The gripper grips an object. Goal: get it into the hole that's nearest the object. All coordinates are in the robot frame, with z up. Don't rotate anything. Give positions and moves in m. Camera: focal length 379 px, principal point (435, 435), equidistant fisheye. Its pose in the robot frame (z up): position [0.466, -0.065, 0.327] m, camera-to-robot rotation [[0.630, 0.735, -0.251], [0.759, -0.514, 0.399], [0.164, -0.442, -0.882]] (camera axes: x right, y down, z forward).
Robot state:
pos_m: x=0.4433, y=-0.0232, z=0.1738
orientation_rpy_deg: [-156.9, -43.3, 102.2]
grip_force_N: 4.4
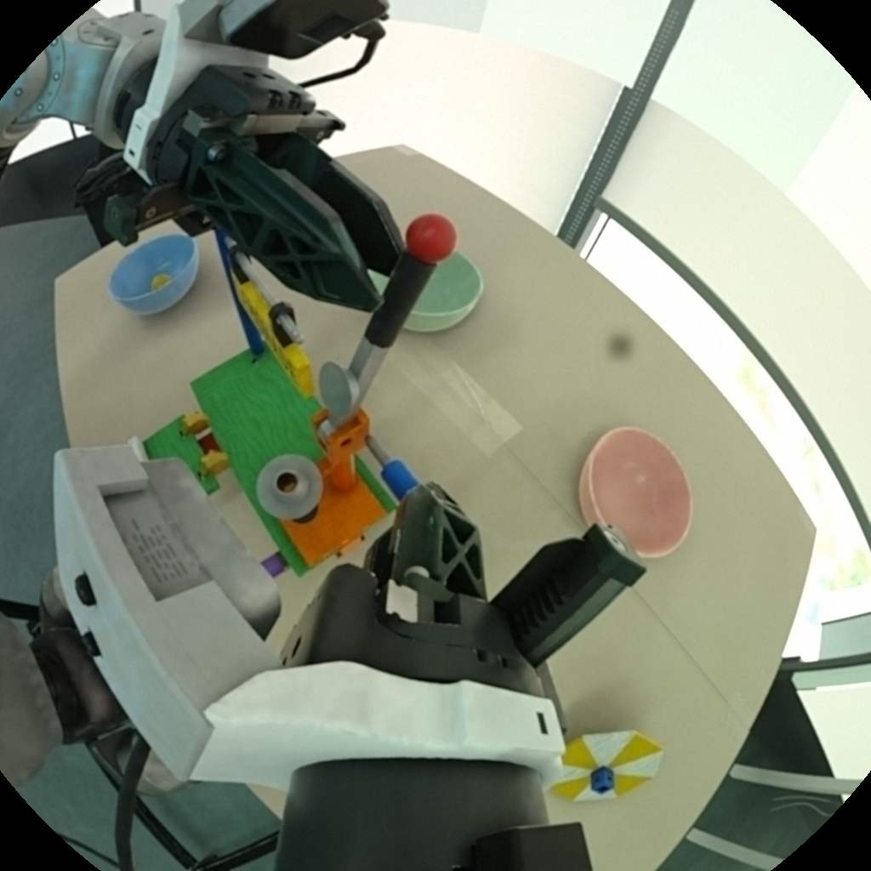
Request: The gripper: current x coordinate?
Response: 0.4433
